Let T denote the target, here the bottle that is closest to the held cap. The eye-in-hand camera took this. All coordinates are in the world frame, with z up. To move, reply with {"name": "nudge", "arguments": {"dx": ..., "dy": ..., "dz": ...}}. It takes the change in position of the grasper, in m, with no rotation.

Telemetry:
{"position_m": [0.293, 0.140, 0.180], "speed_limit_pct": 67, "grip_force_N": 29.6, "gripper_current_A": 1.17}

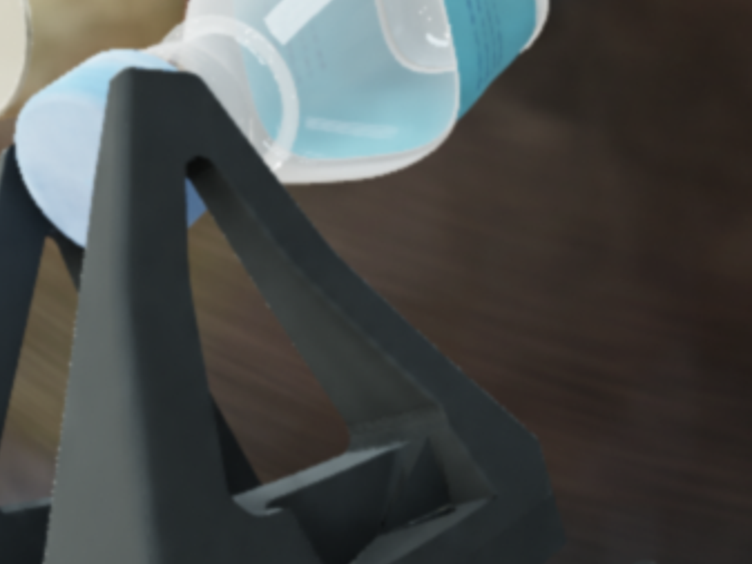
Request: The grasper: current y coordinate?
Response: 0.140

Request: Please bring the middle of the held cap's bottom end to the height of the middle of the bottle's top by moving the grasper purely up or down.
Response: {"name": "nudge", "arguments": {"dx": 0.000, "dy": 0.000, "dz": -0.005}}
